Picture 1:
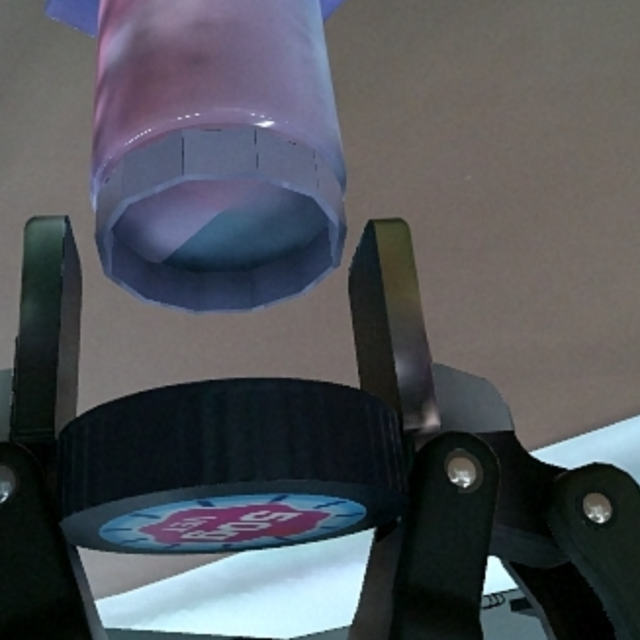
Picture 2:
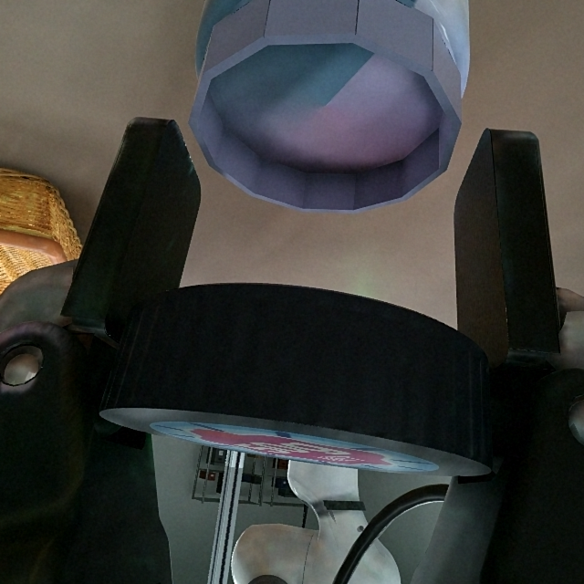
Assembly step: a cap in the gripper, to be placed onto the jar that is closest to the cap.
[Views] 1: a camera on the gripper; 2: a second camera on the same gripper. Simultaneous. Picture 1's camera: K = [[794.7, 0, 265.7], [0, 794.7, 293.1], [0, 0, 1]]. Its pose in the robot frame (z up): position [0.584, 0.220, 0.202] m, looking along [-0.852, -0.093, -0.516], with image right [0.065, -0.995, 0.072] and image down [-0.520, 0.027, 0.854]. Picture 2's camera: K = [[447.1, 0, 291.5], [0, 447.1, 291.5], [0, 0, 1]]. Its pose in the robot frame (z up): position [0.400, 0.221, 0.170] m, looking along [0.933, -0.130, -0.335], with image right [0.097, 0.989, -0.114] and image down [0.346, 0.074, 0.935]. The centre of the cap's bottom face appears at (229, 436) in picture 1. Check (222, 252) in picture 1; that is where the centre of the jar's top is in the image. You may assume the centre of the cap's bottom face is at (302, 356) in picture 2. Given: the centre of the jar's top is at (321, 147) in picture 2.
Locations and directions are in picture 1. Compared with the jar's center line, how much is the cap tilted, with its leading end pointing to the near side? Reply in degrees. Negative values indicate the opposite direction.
+4

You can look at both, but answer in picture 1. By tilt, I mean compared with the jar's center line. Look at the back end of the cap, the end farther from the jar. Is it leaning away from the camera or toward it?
Away

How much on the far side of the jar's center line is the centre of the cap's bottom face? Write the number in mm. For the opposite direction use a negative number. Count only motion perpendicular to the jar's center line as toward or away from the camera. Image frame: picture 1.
-2.9

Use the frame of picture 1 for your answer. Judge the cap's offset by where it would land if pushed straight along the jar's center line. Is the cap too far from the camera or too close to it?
Too close to the camera, by 2.9 mm.
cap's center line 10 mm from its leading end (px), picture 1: (233, 500)
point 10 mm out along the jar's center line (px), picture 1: (224, 300)
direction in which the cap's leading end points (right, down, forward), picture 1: [-0.08, -0.89, 0.45]
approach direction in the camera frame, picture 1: [-0.07, -0.85, 0.52]
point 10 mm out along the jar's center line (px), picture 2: (315, 196)
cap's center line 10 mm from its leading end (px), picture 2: (294, 423)
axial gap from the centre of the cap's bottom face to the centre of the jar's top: 36.3 mm
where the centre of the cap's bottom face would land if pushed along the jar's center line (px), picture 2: (324, 157)
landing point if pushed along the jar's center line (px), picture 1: (220, 244)

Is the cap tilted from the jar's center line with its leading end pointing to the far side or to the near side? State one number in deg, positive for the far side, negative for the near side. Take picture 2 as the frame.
+4

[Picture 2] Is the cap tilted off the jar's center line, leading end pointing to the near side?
no

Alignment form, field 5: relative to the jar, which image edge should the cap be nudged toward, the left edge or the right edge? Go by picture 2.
Left edge

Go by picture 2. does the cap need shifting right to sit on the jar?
no
